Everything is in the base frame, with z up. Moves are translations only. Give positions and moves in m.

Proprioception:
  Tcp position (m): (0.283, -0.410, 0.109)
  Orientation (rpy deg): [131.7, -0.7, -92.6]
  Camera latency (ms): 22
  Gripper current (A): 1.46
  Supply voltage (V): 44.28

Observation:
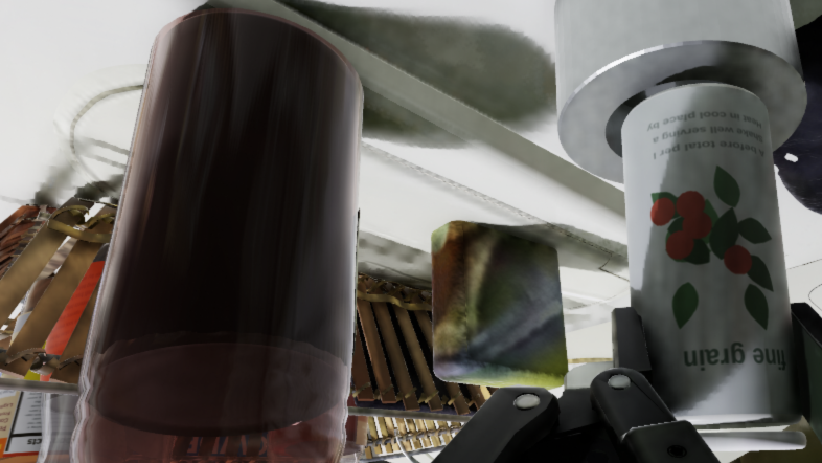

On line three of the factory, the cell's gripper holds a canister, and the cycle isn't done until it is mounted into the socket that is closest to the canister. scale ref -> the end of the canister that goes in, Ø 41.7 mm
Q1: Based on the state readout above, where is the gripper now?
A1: (0.283, -0.410, 0.109)
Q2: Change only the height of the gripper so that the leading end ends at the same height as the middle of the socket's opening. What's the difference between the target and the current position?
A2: (0.000, 0.000, -0.004)
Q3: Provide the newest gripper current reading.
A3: 1.46 A
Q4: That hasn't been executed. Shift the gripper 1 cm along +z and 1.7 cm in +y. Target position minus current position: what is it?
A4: (0.000, 0.017, 0.010)
